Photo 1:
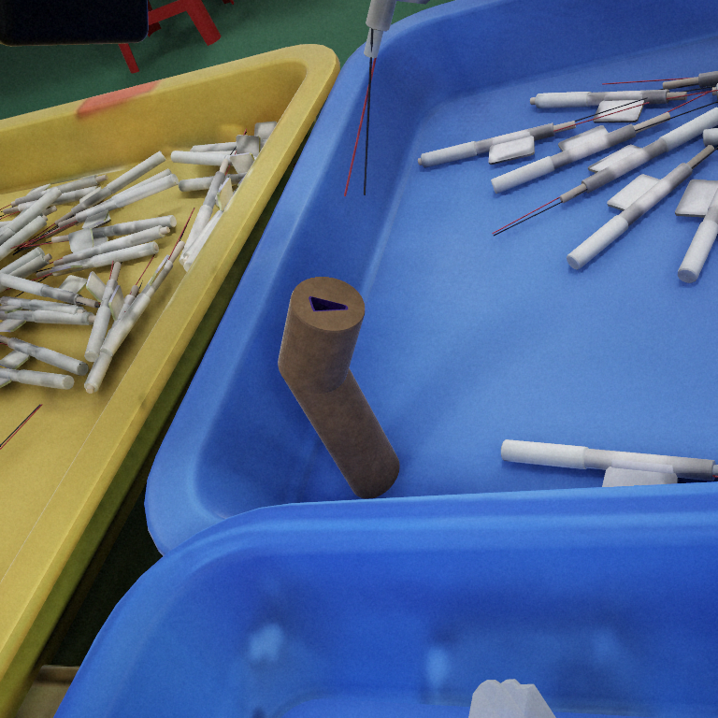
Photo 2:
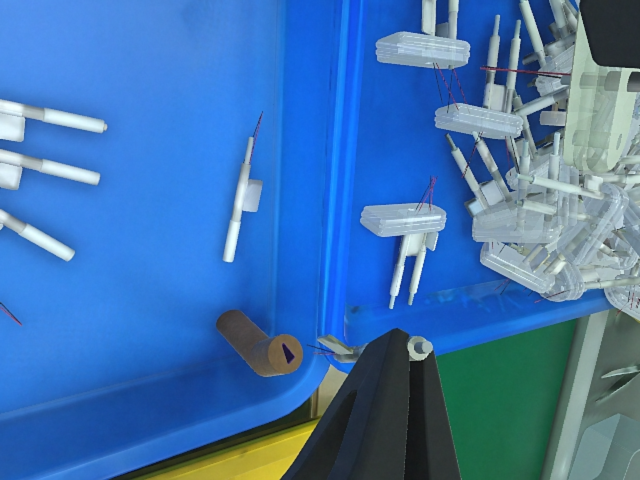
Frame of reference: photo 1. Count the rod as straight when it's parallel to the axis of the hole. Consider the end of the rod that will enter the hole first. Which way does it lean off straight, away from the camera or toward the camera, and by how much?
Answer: Toward the camera, 13°
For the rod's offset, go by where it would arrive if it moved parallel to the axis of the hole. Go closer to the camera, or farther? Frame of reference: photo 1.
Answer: Closer.
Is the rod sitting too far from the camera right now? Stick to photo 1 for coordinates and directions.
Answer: Yes
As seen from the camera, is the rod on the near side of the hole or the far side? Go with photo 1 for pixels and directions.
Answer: far
